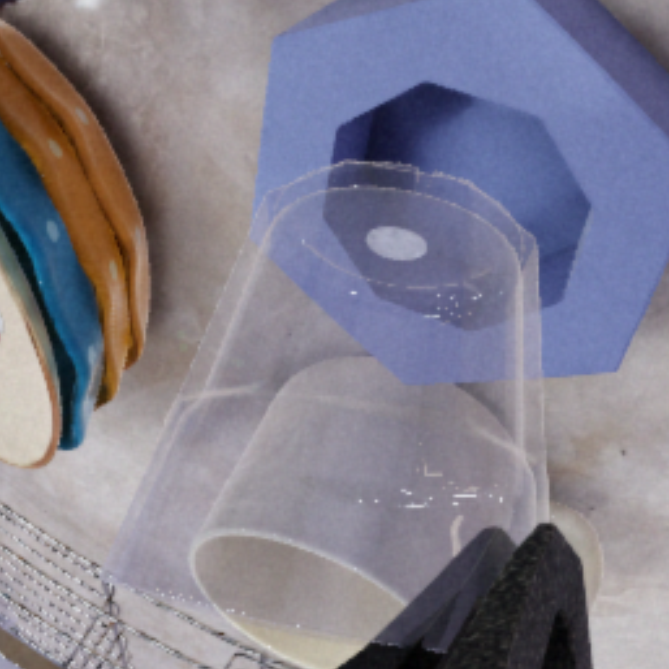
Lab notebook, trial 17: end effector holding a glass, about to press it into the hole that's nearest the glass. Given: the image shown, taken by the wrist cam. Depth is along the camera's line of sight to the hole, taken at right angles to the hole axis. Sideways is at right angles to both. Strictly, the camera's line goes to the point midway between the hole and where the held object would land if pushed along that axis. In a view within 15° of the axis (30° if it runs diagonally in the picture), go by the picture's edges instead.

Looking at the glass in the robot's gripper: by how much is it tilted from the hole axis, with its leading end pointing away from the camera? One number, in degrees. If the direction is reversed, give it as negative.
-20
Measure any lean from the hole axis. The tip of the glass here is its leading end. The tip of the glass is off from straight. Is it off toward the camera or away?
toward
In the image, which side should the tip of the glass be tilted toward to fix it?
Right
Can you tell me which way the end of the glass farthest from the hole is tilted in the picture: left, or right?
Right
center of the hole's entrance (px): (451, 216)
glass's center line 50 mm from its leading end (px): (360, 437)
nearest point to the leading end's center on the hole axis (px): (434, 245)
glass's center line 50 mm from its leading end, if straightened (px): (307, 368)
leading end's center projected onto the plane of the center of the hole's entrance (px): (416, 207)
